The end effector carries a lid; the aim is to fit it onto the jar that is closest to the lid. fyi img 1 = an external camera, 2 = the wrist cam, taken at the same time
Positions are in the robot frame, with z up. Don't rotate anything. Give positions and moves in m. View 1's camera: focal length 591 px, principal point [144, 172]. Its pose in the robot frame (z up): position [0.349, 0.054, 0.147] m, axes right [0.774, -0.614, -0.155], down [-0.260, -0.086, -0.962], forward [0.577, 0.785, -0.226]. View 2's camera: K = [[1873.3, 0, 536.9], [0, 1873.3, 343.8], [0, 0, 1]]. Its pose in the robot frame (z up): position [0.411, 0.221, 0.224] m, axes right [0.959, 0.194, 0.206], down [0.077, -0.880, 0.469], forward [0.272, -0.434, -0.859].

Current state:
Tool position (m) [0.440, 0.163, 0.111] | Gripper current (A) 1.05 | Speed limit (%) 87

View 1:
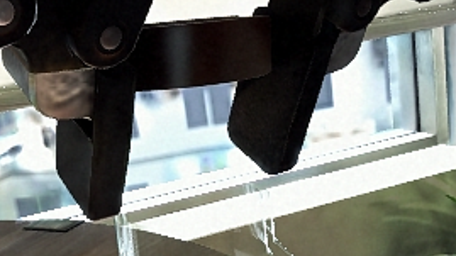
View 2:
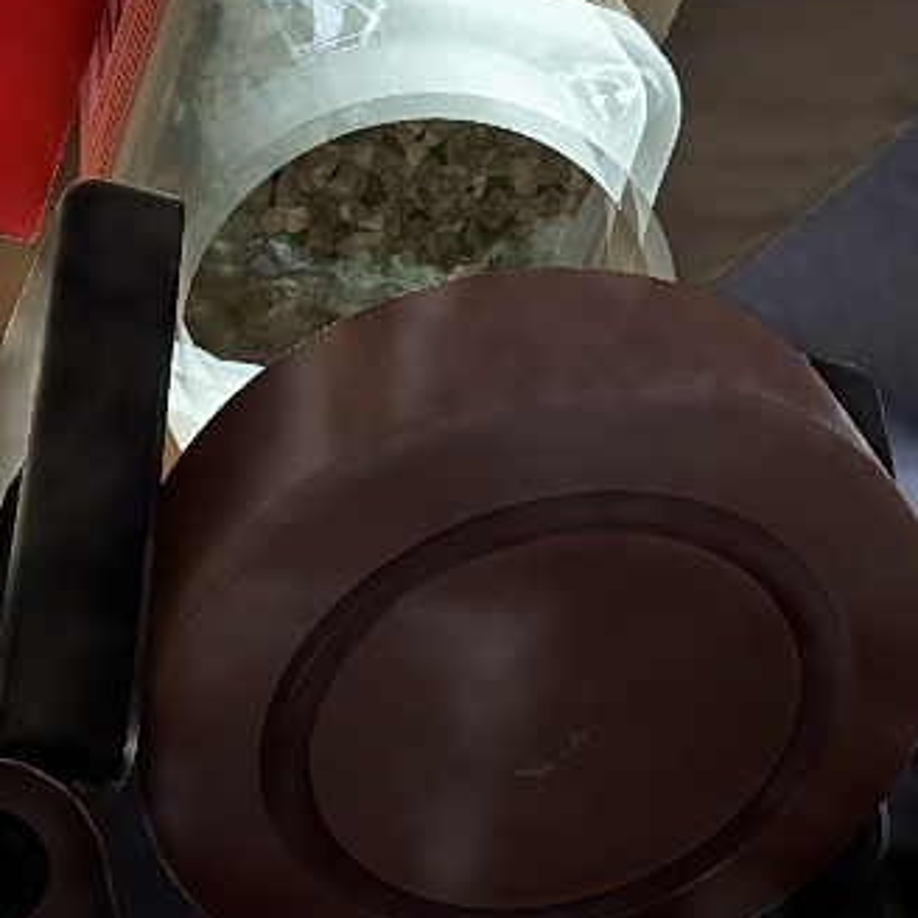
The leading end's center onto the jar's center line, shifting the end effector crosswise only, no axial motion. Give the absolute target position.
[0.439, 0.163, 0.111]
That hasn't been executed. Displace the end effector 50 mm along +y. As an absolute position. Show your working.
Now at [0.440, 0.163, 0.111]
Move by [0.000, 0.050, 0.000]
x: 0.440 + 0.000 = 0.440
y: 0.163 + 0.050 = 0.213
z: 0.111 + 0.000 = 0.111
Answer: [0.440, 0.213, 0.111]
